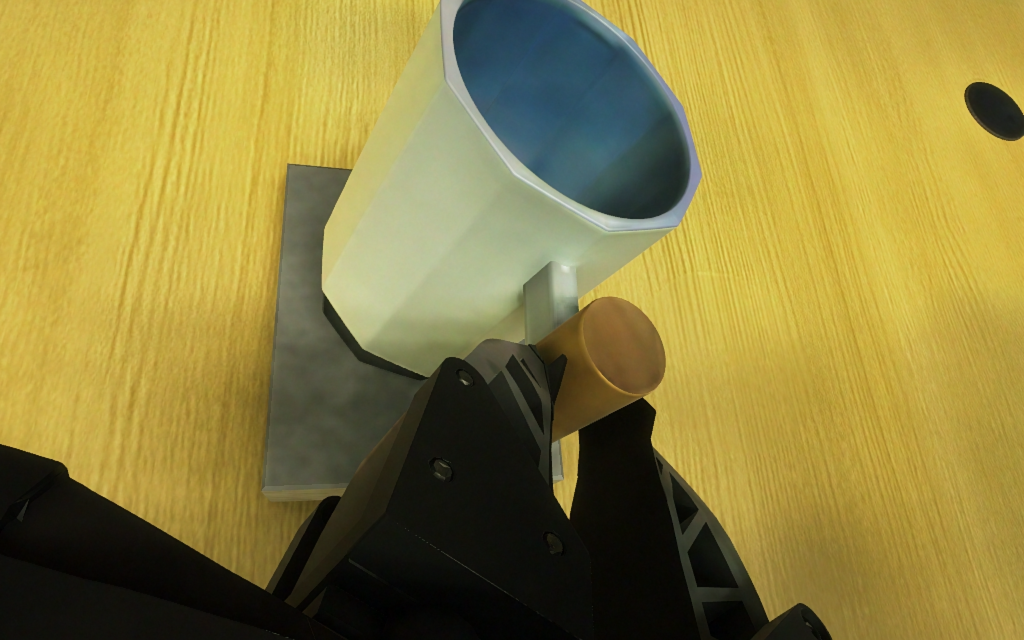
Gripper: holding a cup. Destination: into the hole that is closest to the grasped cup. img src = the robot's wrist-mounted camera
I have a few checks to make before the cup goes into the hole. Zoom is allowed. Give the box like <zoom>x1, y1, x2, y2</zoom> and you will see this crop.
<zoom>210, 0, 730, 520</zoom>
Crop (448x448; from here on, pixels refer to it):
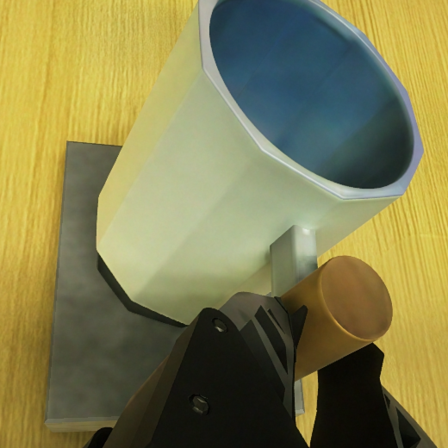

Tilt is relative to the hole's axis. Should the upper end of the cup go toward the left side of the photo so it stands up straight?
Yes

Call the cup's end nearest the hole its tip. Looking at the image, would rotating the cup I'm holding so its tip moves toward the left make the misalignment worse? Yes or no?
Yes

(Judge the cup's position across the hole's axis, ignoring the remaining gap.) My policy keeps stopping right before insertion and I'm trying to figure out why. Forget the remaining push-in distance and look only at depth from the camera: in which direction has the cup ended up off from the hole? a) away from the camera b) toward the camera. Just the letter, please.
b

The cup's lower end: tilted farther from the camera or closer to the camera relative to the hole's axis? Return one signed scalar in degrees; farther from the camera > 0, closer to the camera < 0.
-8

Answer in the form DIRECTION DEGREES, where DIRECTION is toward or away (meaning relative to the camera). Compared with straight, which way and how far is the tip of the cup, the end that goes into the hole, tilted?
toward 8
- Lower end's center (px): [184, 240]
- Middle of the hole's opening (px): [180, 248]
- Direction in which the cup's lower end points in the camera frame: [-0.51, 0.41, 0.76]
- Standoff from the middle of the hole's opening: 37.0 mm
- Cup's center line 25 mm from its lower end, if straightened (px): [192, 213]
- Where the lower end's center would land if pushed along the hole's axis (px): [175, 271]
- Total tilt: 17°
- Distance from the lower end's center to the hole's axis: 13.7 mm
